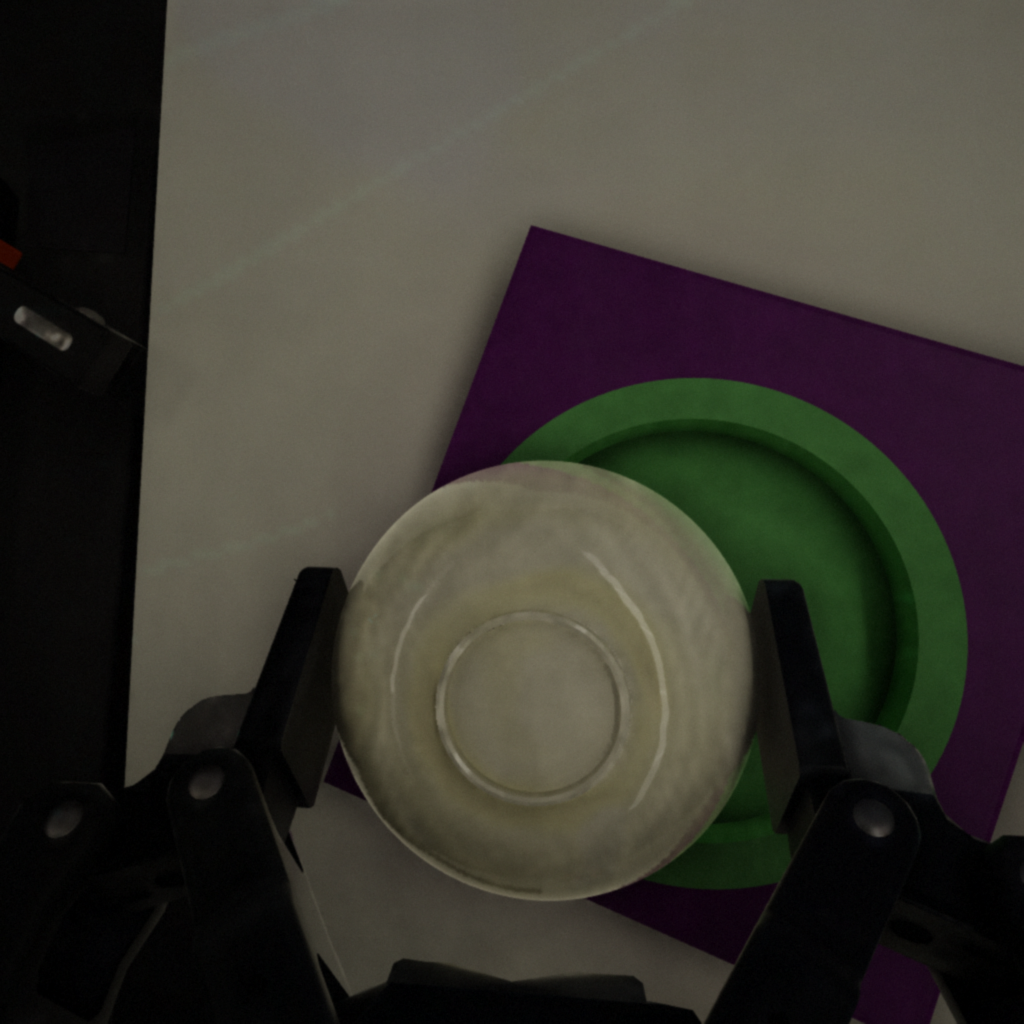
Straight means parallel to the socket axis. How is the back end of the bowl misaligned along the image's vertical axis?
Tilted down
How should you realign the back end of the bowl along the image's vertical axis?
Tilt it up
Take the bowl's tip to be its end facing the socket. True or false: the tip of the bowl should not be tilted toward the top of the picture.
True
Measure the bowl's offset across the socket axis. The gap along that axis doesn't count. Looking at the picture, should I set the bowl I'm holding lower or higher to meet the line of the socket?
higher
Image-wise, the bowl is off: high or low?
Low
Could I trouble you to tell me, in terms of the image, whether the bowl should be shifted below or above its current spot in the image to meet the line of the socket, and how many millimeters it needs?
Above, 8 mm
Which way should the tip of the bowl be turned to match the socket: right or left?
Right
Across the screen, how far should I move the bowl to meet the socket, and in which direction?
29 mm to the right
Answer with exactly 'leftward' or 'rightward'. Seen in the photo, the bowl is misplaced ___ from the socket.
leftward
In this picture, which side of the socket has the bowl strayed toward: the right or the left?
It has strayed toward the left.
